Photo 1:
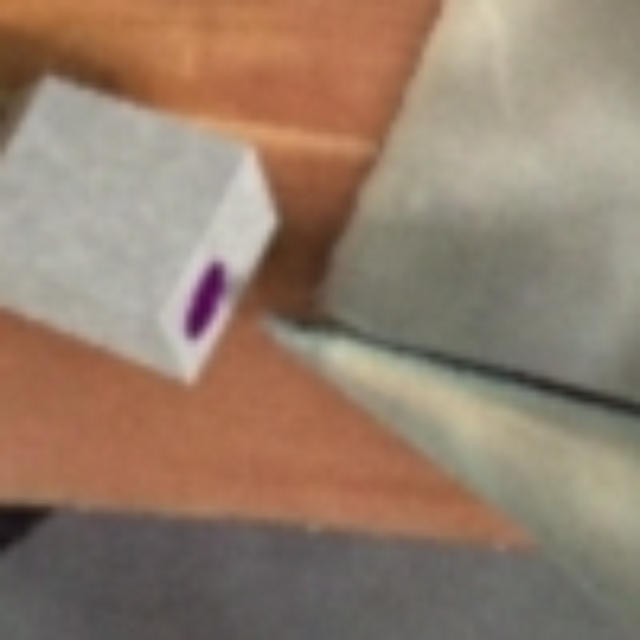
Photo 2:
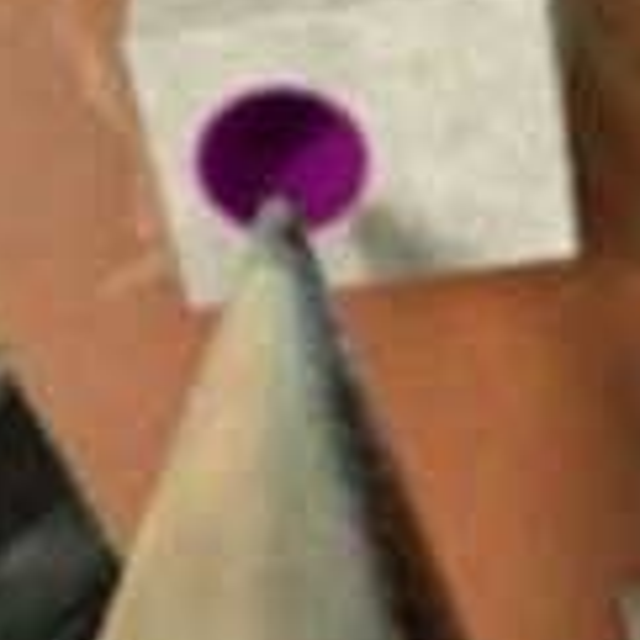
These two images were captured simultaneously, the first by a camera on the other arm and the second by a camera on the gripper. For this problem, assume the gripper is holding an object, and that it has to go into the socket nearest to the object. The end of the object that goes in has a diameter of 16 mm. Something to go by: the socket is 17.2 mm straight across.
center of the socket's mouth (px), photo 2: (281, 162)
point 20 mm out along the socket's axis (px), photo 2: (283, 258)
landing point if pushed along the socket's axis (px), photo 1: (203, 295)
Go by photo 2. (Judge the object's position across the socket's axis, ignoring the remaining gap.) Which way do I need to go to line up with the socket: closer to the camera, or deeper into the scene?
Deeper into the scene.
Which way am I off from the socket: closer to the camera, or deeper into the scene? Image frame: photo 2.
Closer to the camera.
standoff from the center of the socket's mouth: 13 mm
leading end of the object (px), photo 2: (279, 203)
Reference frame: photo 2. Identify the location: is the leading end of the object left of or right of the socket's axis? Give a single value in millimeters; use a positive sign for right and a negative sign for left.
0
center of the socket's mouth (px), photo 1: (205, 301)
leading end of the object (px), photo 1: (257, 317)
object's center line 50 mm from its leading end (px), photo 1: (468, 416)
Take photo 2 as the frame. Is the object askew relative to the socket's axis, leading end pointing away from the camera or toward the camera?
toward
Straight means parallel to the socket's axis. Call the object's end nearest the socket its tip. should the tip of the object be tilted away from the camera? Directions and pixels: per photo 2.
yes
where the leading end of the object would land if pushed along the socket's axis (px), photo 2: (278, 142)
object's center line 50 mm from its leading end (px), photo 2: (286, 548)
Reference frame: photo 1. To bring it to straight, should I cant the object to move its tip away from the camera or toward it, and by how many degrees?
Tip away from the camera, 4.8°
